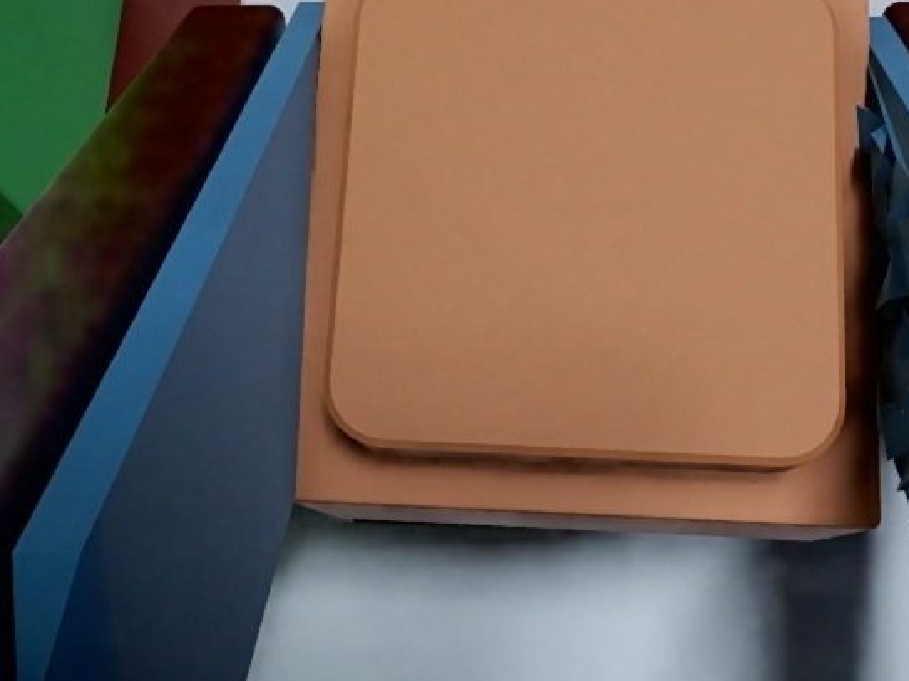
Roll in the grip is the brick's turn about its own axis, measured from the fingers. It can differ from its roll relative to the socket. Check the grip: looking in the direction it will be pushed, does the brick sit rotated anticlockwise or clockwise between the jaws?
It sits rotated clockwise between the jaws.
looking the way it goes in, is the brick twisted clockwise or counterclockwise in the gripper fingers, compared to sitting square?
clockwise
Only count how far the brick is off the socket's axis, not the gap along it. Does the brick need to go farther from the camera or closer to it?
Farther from the camera, by 2.3 mm.
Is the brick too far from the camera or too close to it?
Too close to the camera, by 2.3 mm.
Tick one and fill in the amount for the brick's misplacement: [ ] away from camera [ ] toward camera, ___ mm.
Toward camera, 2.3 mm
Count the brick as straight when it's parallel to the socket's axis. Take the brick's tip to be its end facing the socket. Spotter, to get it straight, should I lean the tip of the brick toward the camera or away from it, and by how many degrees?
Toward the camera, 5°
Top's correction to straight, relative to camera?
5° away from the camera.
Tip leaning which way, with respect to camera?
Away from the camera.
